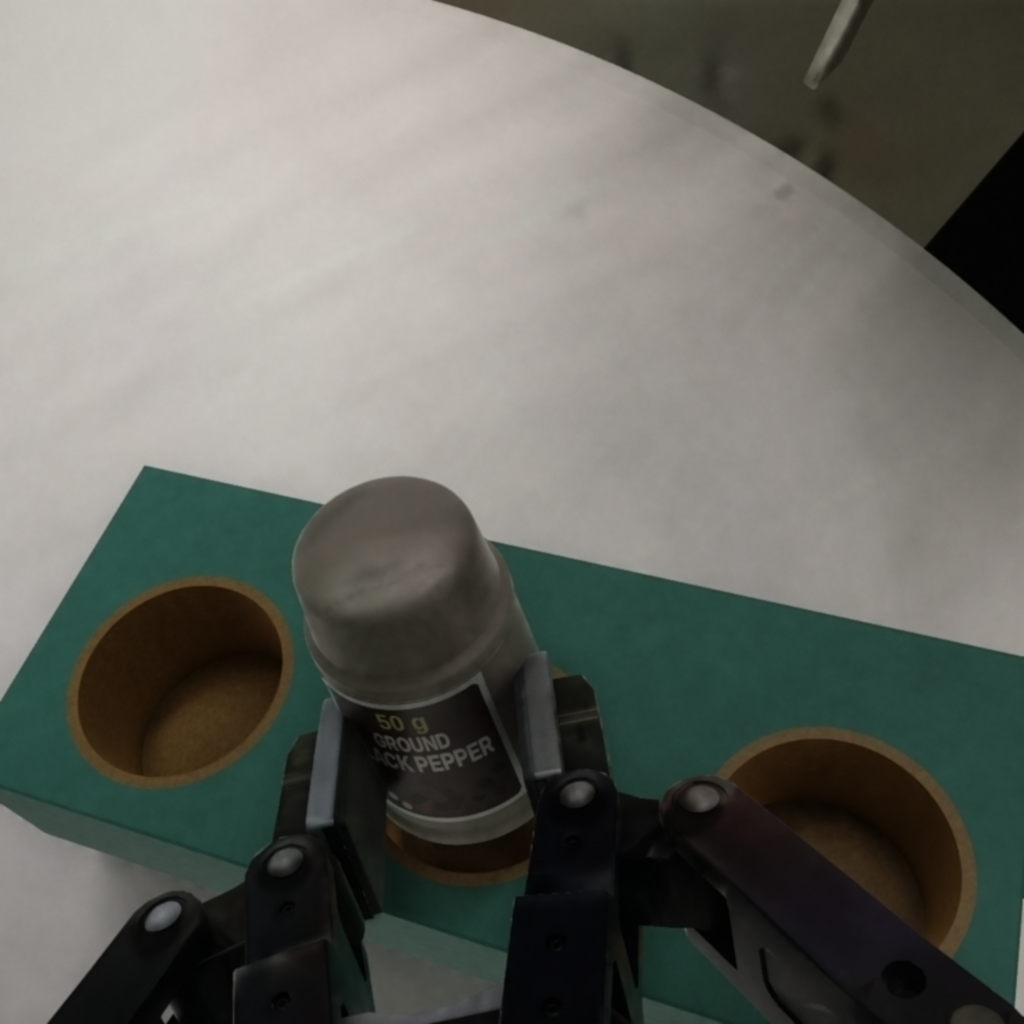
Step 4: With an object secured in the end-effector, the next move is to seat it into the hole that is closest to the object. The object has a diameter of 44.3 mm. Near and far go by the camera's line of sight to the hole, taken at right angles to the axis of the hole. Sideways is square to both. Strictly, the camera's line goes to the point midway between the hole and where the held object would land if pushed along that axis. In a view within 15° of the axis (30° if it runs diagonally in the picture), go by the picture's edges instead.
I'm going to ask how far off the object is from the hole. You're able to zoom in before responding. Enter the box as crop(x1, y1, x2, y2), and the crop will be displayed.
crop(180, 410, 740, 970)
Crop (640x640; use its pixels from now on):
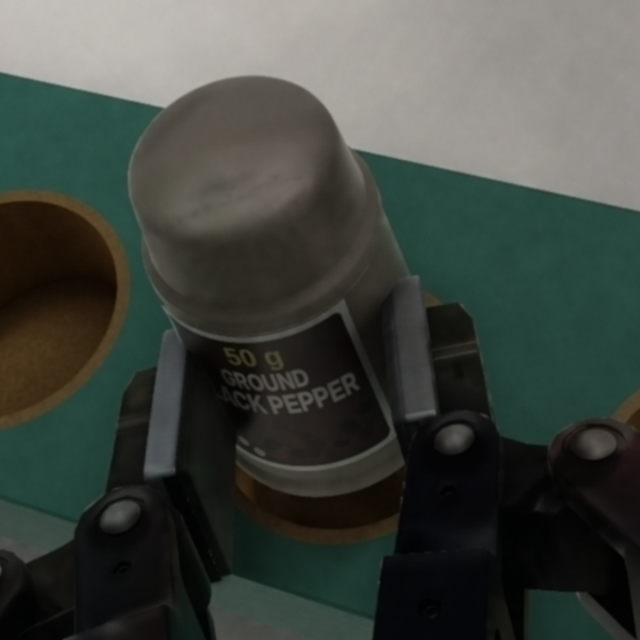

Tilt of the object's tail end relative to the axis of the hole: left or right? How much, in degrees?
0.6 deg left

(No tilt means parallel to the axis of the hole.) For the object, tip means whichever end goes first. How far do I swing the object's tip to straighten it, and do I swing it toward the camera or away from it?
8.8°, away from the camera

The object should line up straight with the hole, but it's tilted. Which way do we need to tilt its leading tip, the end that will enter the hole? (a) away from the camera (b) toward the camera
a

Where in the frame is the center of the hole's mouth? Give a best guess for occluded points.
[339, 398]

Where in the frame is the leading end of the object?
[331, 385]

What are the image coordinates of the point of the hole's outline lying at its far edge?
[297, 290]

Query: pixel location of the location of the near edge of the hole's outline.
[387, 518]

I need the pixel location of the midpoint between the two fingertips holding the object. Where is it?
[305, 350]

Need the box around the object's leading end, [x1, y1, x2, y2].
[215, 284, 450, 498]

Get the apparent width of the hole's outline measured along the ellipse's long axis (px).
262

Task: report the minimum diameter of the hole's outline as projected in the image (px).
243

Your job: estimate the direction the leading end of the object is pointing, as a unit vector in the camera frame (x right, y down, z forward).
[0.18, 0.66, 0.73]

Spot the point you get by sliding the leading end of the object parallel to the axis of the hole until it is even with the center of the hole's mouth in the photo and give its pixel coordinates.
[336, 398]

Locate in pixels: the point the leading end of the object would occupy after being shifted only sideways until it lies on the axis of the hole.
[334, 384]
